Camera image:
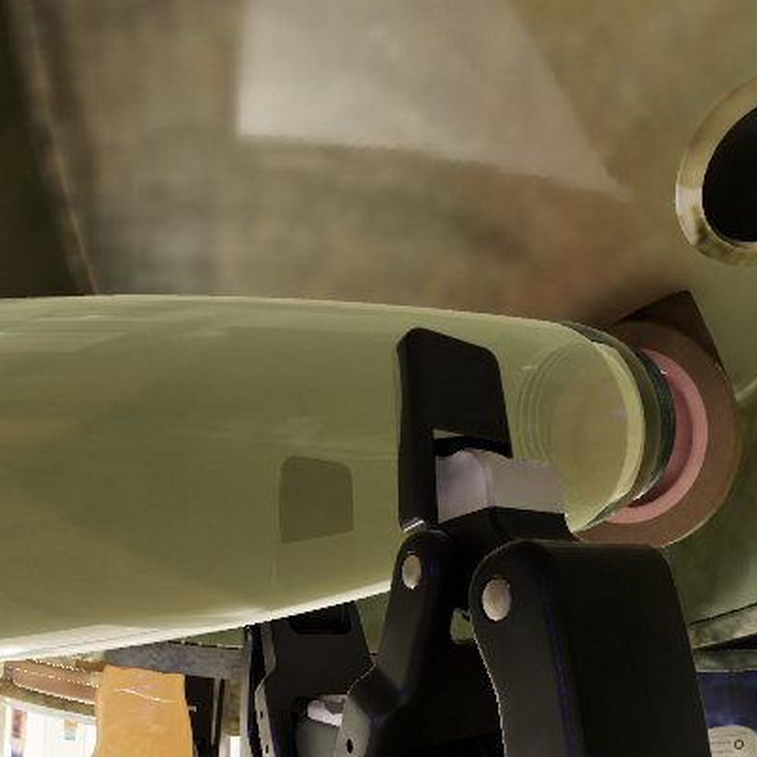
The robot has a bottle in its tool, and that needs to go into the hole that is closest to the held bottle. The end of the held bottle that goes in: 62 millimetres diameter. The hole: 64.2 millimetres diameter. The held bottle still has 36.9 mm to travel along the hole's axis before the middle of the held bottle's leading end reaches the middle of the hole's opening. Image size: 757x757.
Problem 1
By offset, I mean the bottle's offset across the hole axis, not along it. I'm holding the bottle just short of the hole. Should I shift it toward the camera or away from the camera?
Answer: I should shift it away from the camera.
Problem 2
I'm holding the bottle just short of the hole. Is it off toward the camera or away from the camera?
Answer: It's off toward the camera.
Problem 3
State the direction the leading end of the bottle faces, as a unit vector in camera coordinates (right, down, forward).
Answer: [0.86, -0.06, 0.50]
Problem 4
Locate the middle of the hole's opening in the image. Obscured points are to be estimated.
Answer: (624, 434)
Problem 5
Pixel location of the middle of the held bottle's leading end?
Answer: (603, 421)
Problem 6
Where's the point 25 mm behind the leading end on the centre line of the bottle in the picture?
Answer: (564, 426)
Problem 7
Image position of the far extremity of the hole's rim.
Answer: (565, 417)
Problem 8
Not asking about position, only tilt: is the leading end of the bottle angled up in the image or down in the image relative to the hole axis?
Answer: Up
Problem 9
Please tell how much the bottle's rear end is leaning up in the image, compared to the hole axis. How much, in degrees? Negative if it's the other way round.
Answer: -12
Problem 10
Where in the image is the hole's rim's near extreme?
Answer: (690, 454)
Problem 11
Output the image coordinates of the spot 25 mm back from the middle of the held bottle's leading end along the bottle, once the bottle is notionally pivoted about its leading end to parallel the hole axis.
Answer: (573, 412)
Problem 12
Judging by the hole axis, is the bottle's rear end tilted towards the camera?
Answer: No
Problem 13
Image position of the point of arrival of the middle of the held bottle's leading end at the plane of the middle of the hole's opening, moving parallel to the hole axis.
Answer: (636, 432)
